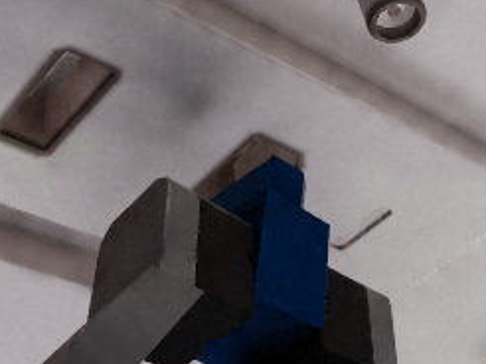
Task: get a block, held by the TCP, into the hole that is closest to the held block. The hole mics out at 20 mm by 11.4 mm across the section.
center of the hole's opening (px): (244, 182)
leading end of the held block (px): (259, 190)
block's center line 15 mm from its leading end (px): (248, 273)
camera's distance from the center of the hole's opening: 16.2 cm
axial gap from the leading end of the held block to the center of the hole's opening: 10.9 mm
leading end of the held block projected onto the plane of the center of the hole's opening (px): (249, 136)
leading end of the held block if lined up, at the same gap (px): (254, 235)
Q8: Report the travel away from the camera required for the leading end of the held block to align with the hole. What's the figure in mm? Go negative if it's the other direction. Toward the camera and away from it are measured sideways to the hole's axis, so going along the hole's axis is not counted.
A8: 11.6
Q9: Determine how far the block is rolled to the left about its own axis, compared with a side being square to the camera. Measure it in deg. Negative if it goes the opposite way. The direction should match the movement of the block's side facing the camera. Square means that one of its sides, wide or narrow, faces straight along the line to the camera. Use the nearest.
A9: -33.9
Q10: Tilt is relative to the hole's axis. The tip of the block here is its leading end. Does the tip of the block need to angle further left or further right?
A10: Further left
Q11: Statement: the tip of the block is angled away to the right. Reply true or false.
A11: true
